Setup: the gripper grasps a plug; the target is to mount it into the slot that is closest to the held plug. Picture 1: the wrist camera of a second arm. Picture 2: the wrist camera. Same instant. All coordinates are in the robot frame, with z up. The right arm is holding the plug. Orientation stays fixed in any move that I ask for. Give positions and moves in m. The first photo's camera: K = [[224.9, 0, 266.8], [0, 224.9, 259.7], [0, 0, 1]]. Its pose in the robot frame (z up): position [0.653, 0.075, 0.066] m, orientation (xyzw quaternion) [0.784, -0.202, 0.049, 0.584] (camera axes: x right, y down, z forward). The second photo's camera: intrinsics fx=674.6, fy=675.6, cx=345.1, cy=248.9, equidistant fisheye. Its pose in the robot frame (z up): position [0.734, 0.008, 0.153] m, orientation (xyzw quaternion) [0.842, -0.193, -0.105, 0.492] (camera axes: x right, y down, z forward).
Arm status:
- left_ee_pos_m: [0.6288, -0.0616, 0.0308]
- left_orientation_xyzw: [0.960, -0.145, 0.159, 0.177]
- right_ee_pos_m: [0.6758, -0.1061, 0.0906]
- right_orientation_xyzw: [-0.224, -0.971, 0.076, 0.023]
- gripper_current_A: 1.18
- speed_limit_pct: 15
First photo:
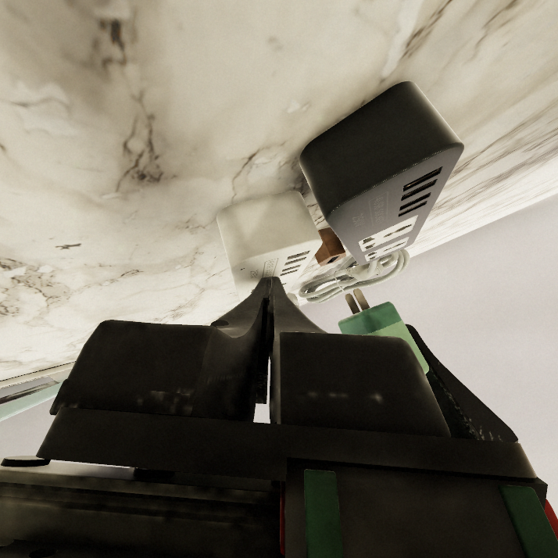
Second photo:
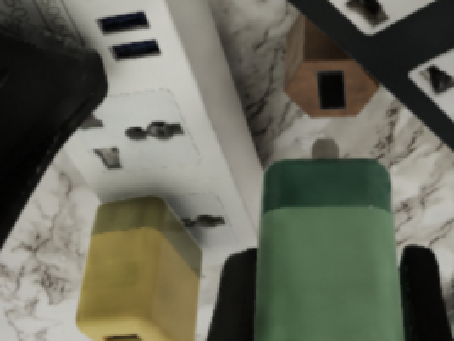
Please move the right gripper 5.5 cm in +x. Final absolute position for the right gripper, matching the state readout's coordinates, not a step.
[0.7308, -0.1061, 0.0906]
